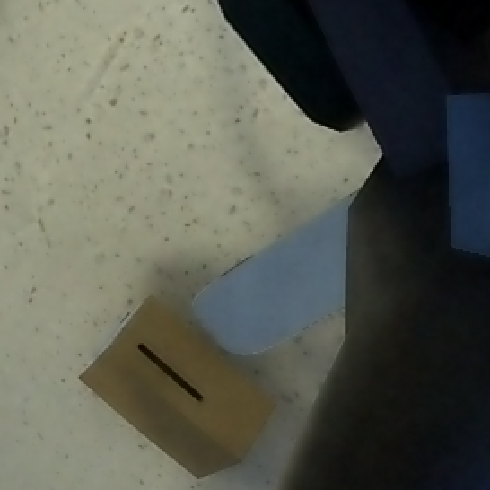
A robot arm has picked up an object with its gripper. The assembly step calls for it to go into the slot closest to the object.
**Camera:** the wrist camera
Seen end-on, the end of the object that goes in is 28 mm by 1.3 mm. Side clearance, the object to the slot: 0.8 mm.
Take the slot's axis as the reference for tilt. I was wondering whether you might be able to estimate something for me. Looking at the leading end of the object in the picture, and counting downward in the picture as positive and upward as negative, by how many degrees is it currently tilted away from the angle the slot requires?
+5°
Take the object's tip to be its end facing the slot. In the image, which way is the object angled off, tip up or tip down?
Tip down
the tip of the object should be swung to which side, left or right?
right
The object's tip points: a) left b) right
a
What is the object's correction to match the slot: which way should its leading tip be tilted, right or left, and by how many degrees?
Right, 6 degrees
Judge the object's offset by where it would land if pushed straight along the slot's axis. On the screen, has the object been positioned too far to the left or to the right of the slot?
It has been positioned too far to the right.
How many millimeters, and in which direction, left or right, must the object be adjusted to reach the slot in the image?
4 mm, left
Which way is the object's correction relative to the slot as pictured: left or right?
Left
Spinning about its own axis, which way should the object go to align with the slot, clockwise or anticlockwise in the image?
It should go anticlockwise.
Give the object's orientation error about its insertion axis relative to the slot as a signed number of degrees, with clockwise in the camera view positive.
4°
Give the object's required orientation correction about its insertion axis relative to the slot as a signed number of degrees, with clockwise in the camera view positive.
-4°
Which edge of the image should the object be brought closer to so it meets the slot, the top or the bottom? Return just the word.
bottom
